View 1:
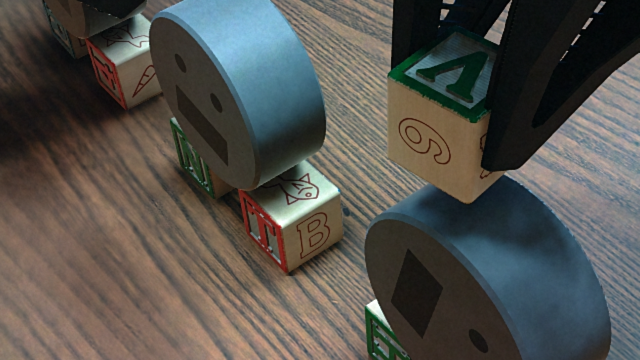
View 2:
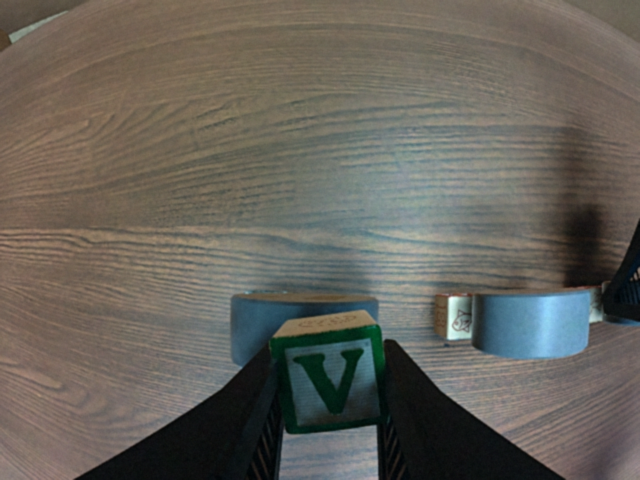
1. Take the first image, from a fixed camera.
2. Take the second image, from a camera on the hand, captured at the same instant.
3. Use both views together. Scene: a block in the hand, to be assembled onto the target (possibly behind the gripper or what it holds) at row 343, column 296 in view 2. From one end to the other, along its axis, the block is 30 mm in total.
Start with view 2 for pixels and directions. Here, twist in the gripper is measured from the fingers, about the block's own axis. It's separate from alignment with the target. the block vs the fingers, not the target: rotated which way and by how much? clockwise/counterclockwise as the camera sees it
counterclockwise, 8.3°
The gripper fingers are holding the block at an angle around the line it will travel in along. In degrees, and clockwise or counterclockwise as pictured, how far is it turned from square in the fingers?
8.3 degrees, counterclockwise
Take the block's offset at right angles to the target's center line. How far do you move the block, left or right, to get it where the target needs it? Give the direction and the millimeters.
13.5 mm left
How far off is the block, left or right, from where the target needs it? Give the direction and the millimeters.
13.5 mm right
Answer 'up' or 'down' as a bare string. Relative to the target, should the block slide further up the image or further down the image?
up
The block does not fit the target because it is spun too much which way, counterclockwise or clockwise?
counterclockwise
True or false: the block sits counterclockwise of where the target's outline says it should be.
True.
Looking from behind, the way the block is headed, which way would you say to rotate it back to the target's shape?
Clockwise.
